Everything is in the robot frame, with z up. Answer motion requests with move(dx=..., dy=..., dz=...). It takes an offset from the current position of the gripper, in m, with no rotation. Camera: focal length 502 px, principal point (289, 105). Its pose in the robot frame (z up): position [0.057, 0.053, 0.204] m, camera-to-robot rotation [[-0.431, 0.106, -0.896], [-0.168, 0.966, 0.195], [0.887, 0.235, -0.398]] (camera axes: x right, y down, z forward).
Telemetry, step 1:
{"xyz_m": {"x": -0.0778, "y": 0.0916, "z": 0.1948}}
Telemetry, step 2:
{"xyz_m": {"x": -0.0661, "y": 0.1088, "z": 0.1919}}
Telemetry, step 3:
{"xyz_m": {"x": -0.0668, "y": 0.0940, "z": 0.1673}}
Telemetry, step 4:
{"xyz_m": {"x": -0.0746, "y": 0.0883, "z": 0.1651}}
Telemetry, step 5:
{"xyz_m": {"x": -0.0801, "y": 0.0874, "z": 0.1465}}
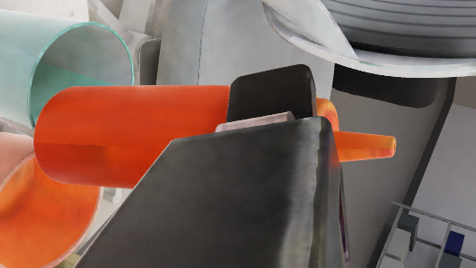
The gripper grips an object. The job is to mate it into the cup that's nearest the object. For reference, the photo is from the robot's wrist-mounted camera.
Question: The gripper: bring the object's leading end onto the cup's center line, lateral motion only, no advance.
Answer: move(dx=-0.0074, dy=-0.0149, dz=0.0000)
